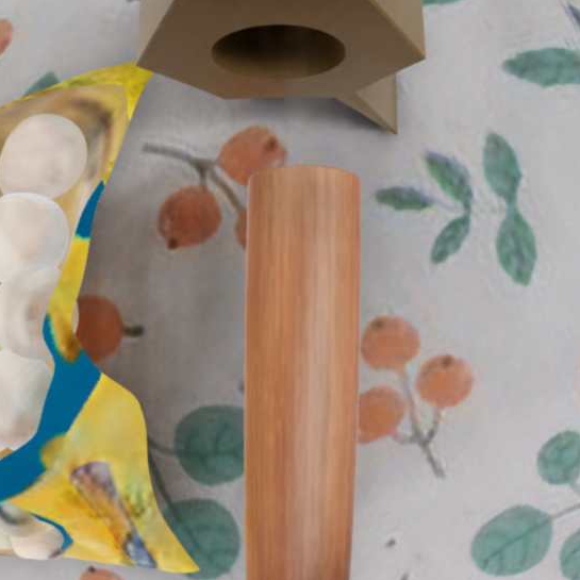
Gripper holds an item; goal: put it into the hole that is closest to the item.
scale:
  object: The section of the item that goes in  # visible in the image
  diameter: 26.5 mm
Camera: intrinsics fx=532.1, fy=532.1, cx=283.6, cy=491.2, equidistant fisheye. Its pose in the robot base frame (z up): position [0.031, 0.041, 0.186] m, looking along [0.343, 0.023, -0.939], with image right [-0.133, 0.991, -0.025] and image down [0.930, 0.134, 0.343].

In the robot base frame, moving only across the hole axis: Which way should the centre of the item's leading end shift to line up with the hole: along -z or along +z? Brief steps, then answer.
Move right ≈ -6.1 mm, along [-0.13, 0.99, -0.01]
Move to the far side ≈ -2.5 mm, along [0.00, -0.01, -1.00]
z: -6.1 × -0.01 + -2.5 × -1.0 = 2.6 mm
Answer: +z
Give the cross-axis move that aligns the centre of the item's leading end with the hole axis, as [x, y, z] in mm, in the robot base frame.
[0.8, -6.0, 2.6]
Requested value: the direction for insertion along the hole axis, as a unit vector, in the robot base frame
[-0.99, -0.13, 0.00]
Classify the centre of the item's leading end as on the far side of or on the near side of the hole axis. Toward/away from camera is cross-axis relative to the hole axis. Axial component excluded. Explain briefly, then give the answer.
Leading end at (305, 180), hole at (278, 54)
Gap along the axis ≈ 32.9 mm
Pushed straight in, it lands at (304, 58)
Its miss has a component of 4.3 px to the far side
Scale that way ≈ 1.71 px/mm
Offset = 4.3 / 1.71 = 2.5 mm
Answer: Far side
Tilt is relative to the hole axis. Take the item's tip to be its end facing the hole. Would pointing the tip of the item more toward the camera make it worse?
No
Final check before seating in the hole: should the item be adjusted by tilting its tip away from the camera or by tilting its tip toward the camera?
It should be adjusted by tilting its tip 2° toward the camera.
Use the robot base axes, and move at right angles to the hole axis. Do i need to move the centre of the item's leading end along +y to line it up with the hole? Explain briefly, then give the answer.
Move right ≈ -6.1 mm, along [-0.13, 0.99, -0.01]
Move to the far side ≈ -2.5 mm, along [0.00, -0.01, -1.00]
y: -6.1 × 0.99 + -2.5 × -0.01 = -6.0 mm
Answer: No
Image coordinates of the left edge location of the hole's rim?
(211, 57)
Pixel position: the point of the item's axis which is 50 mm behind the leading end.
(303, 388)
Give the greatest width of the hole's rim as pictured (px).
135 px
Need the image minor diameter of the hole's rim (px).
54 px
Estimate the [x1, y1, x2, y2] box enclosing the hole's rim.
[211, 24, 345, 79]
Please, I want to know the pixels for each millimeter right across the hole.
4.3
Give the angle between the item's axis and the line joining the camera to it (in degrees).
75 degrees
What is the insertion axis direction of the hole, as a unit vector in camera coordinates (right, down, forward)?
[0.00, -0.94, -0.34]
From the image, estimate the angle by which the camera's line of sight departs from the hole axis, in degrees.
63 degrees
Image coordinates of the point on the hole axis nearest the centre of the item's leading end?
(278, 177)
